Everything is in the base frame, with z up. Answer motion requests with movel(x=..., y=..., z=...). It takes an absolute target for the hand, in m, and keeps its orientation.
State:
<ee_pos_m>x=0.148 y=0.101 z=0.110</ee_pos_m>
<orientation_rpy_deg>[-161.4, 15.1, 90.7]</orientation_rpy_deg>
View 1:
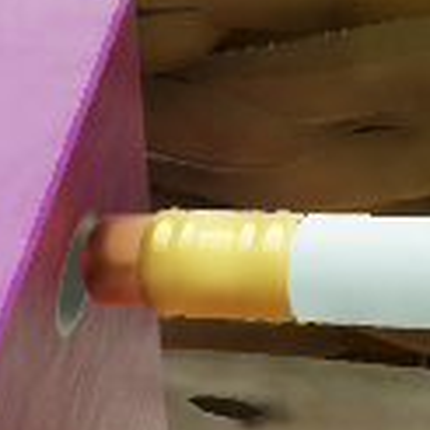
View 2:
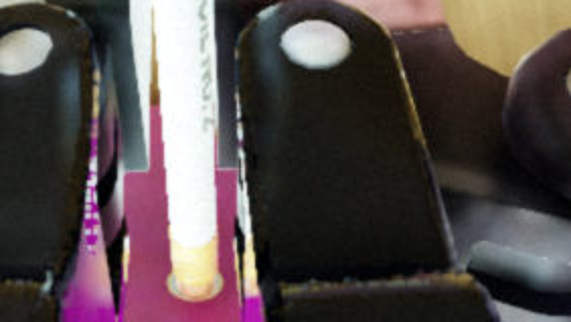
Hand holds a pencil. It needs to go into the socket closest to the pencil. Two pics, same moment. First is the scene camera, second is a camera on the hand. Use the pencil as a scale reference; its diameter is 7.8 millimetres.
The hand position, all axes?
x=0.148 y=0.101 z=0.110
